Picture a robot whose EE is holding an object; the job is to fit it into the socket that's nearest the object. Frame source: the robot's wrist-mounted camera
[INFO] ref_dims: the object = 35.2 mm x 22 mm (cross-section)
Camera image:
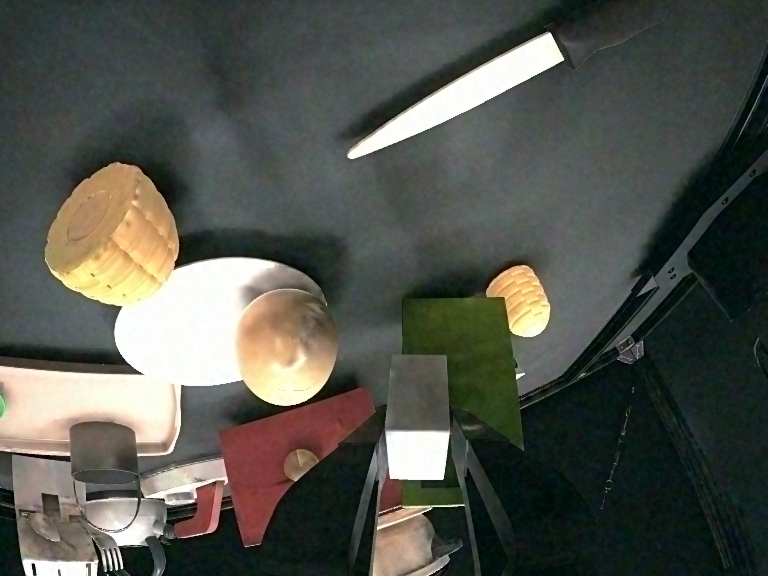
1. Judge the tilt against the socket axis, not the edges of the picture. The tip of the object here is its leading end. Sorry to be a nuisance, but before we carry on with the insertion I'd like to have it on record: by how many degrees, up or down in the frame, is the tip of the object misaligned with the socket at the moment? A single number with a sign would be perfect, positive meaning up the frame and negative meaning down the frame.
-21°
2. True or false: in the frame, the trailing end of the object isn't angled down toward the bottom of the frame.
True
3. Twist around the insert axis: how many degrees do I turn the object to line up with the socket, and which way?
2°, counterclockwise
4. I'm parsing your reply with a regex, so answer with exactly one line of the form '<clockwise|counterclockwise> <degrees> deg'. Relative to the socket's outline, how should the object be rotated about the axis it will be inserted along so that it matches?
counterclockwise 2 deg
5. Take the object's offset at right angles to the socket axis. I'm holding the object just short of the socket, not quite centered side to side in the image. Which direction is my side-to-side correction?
Rightward.
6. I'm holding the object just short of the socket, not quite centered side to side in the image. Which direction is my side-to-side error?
Leftward.
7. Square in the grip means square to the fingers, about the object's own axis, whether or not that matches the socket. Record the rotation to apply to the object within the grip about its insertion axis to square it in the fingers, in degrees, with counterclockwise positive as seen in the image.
+2°
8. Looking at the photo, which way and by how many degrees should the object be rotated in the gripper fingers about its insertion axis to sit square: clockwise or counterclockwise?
counterclockwise, 2°
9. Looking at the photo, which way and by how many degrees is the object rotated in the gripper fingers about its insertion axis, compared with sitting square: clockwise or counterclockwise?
clockwise, 2°
